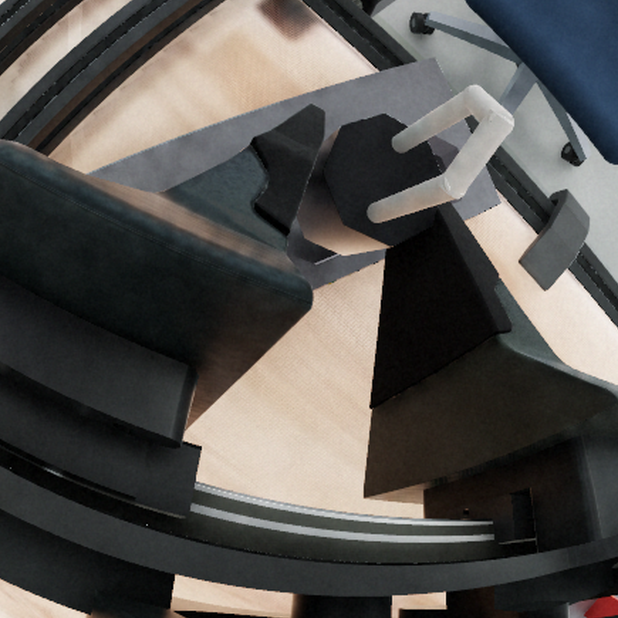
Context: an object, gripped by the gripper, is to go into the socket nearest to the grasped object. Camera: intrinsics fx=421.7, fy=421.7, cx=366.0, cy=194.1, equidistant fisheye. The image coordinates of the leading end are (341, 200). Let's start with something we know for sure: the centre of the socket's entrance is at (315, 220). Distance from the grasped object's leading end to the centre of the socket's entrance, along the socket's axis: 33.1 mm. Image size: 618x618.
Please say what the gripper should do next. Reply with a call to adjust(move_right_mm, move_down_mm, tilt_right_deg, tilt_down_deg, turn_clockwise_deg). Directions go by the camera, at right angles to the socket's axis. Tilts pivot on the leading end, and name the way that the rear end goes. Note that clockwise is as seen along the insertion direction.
adjust(-1.7, 1.1, -9, 2, 0)
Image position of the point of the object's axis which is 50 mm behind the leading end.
(460, 141)
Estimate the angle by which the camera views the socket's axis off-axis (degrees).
11 degrees
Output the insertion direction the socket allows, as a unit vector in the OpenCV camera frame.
[-0.27, 0.18, 0.95]
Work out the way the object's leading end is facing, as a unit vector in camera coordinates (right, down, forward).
[-0.42, 0.20, 0.89]
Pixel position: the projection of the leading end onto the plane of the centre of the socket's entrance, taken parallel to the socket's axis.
(320, 217)
